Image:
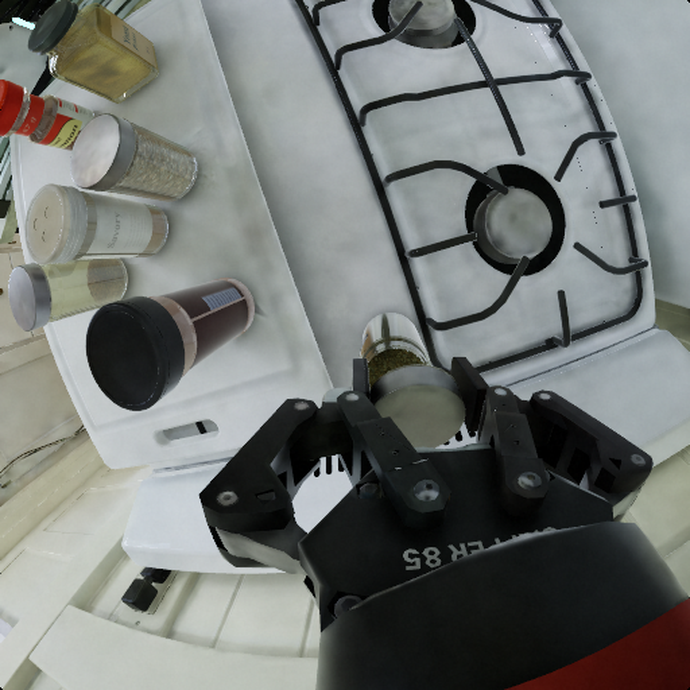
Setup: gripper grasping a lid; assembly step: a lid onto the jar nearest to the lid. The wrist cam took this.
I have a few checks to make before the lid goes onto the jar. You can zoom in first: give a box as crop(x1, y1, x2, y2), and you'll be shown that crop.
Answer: crop(330, 280, 500, 450)
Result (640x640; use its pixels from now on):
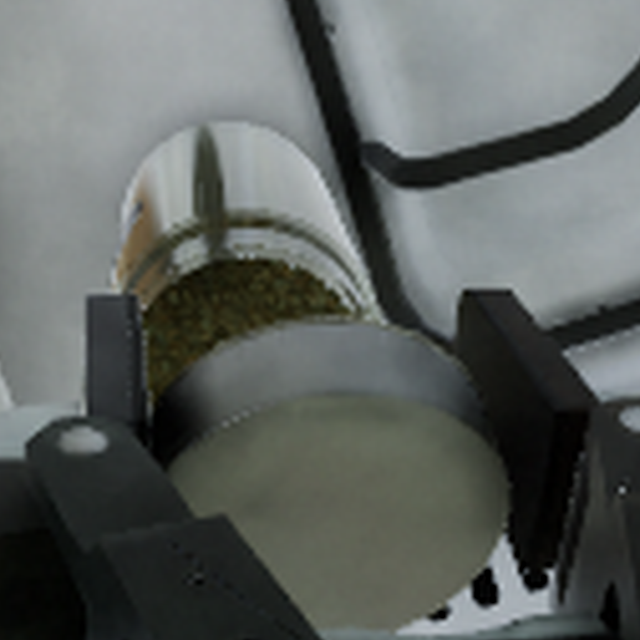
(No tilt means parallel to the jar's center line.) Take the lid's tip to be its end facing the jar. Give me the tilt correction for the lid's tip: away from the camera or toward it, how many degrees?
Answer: Away from the camera, 17°
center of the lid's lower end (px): [313, 458]
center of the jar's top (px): [247, 373]
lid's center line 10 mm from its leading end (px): [323, 514]
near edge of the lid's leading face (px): [294, 316]
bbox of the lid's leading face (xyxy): [133, 314, 487, 578]
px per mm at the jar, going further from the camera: 6.1
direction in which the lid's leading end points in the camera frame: [0.03, -0.55, 0.84]
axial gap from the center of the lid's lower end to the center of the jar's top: 33 mm
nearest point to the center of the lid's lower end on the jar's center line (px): [257, 471]
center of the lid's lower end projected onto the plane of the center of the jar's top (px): [294, 363]
